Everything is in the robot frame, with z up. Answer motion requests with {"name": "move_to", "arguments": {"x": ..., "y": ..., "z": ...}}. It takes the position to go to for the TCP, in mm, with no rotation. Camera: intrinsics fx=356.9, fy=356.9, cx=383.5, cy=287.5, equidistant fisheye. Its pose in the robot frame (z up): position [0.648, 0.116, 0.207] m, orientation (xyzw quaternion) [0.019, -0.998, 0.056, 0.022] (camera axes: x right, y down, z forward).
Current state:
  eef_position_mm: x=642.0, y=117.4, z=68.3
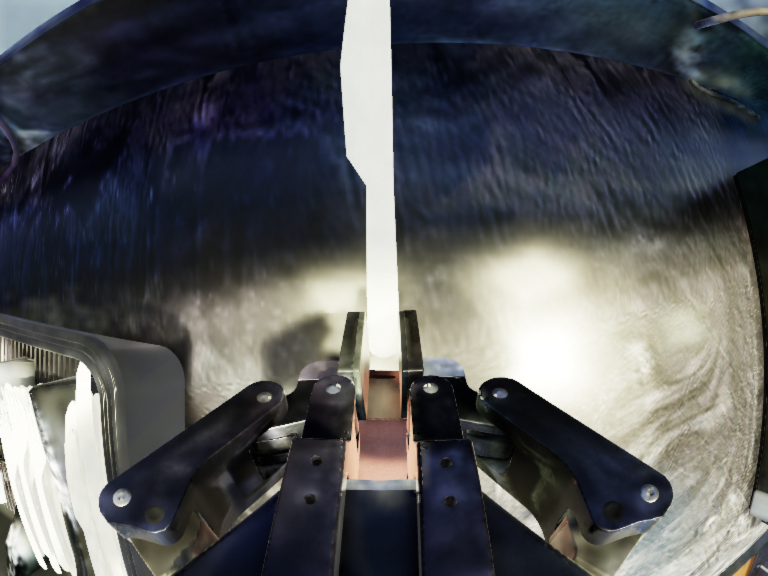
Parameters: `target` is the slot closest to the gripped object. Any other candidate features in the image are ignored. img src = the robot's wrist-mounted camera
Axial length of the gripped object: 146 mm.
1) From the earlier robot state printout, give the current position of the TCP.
x=642.0, y=117.4, z=68.3
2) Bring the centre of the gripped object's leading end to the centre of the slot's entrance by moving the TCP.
{"name": "move_to", "arguments": {"x": 643.8, "y": 125.9, "z": 67.7}}
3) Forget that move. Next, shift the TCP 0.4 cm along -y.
{"name": "move_to", "arguments": {"x": 642.0, "y": 113.4, "z": 68.3}}
